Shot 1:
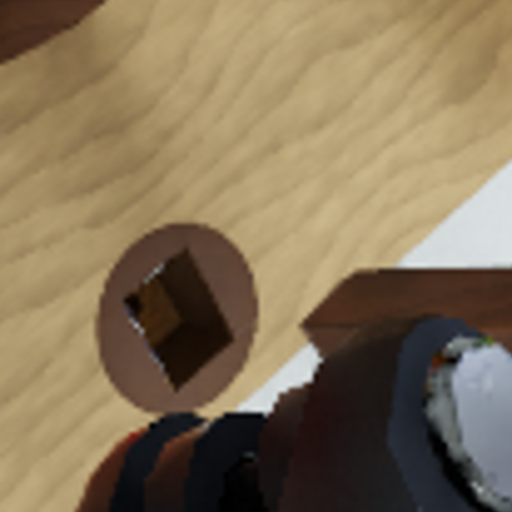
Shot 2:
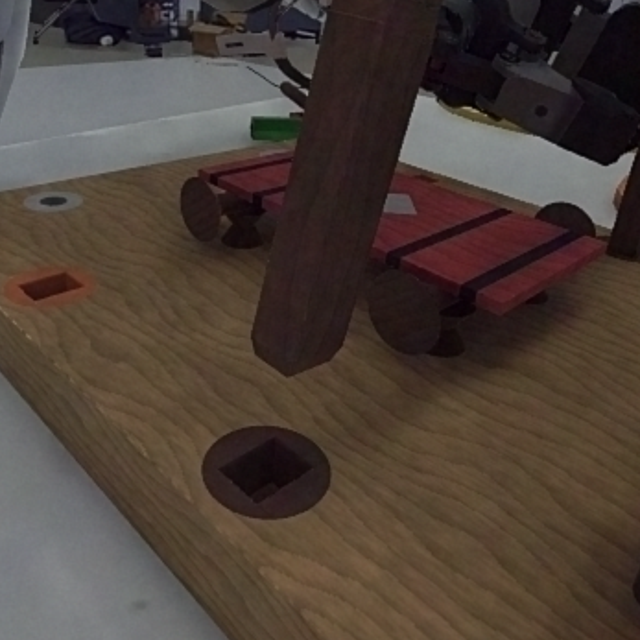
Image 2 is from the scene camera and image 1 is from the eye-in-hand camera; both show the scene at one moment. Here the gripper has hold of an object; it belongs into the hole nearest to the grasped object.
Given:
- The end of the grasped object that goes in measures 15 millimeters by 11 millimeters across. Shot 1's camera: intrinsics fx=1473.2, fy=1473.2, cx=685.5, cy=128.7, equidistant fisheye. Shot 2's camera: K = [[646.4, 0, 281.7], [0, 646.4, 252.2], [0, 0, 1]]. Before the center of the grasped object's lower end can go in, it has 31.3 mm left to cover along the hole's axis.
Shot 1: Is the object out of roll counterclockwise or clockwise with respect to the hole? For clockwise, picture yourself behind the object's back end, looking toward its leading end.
Counterclockwise

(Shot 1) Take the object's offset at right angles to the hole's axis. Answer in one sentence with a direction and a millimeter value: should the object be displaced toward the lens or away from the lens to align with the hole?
It should be displaced 3.6 mm toward the lens.

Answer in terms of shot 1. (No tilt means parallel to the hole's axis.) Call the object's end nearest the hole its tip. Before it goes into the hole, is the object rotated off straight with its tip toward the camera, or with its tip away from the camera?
It's rotated with its tip away from the camera.

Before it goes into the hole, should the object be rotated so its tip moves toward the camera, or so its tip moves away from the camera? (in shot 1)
It should be rotated so its tip moves toward the camera.

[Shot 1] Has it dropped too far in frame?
No
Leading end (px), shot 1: [343, 341]
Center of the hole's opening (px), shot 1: [180, 320]
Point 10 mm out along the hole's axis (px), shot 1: [219, 333]
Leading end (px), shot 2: [292, 358]
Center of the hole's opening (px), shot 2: [266, 468]
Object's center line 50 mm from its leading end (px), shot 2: [362, 97]
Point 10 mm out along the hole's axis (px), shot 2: [269, 431]
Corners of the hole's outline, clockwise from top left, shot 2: [220, 469], [275, 438], [312, 467], [256, 502]
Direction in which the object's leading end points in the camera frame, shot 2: [-0.22, 0.91, 0.35]
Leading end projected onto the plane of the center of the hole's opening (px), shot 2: [281, 483]
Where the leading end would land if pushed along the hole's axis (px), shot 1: [206, 300]
